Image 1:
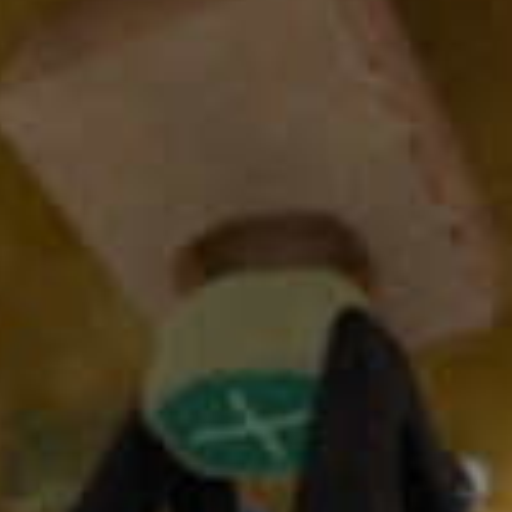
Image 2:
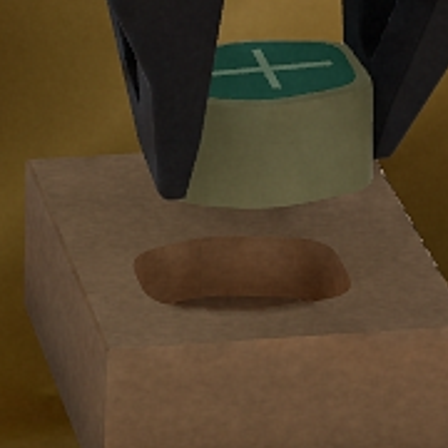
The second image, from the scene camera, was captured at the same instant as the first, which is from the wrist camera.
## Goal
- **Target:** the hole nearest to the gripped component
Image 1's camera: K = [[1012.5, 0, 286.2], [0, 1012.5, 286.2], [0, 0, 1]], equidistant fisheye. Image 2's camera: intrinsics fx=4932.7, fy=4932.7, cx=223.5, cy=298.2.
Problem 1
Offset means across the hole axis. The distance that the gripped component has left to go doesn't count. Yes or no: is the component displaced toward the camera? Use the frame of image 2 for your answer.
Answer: No
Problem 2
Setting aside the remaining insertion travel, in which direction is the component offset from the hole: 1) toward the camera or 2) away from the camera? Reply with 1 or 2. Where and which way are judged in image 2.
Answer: 2
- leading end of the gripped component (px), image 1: (274,336)
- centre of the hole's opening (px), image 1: (271,278)
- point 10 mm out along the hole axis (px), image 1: (263,324)
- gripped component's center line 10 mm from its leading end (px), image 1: (262,390)
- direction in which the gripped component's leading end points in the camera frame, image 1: [0.14, -0.69, 0.71]
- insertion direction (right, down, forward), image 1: [0.11, -0.69, 0.72]
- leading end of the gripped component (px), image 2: (264,171)
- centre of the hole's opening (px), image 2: (241,272)
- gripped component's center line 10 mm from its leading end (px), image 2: (263,108)
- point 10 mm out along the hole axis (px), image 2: (243,210)
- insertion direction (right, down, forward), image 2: [-0.03, 0.90, 0.44]
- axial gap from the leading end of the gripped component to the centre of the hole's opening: 15.1 mm
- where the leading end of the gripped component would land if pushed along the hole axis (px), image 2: (260,265)
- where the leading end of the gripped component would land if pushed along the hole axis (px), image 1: (285,264)
